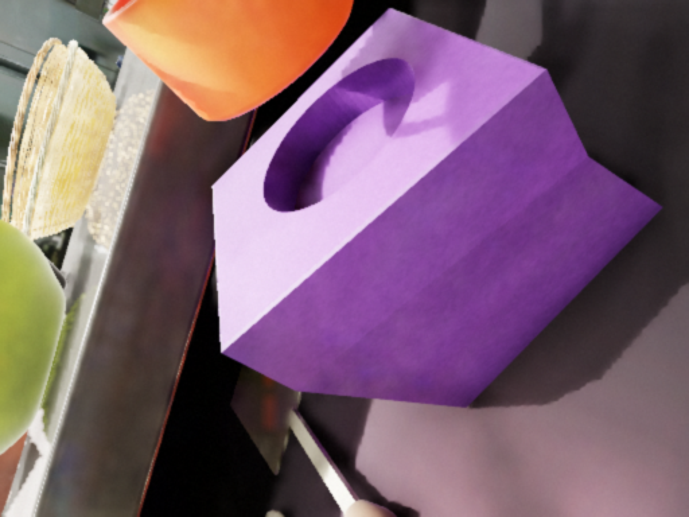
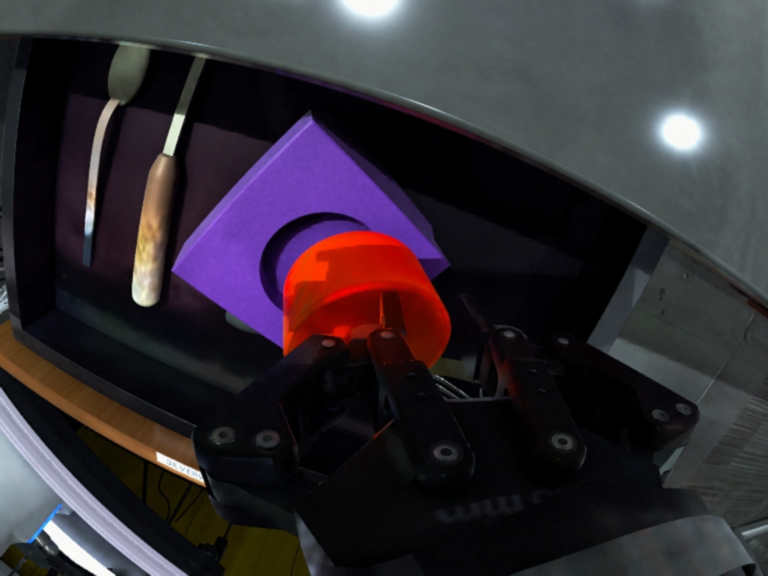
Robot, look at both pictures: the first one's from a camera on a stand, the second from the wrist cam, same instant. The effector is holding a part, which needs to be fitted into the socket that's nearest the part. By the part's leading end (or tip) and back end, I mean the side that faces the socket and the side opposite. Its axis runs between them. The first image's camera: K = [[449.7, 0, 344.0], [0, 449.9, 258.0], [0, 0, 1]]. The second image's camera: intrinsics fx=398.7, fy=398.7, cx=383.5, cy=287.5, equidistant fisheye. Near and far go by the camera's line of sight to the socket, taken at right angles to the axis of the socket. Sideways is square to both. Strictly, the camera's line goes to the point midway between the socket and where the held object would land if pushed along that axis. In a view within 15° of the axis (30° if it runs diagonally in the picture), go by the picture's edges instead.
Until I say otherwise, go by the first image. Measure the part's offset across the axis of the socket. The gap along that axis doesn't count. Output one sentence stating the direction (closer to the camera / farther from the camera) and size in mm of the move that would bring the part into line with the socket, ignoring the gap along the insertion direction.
Move it 12.1 mm closer to the camera.
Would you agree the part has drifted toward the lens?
No
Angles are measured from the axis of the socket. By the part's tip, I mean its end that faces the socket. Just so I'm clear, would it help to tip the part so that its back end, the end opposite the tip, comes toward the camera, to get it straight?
No
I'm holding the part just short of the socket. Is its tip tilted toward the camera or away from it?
Away from the camera.
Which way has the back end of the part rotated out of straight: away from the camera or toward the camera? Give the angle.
Toward the camera, 3°
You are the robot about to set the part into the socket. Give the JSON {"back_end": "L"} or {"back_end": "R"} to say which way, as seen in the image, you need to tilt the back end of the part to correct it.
{"back_end": "L"}
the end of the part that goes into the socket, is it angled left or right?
left
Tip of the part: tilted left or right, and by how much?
Left by 6°
